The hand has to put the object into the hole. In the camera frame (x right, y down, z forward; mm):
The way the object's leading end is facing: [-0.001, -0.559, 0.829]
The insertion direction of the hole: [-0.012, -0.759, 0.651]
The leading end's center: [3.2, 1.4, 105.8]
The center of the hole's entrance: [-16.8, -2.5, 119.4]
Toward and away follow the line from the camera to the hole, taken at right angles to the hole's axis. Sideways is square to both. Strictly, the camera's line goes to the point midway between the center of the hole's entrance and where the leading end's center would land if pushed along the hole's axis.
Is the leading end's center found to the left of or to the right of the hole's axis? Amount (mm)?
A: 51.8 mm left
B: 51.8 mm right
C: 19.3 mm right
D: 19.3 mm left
C
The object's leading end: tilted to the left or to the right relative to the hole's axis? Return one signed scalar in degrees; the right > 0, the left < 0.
2
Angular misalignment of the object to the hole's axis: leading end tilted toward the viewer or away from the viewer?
Away
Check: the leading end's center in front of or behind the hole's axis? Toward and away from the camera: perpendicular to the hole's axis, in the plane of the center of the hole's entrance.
In front
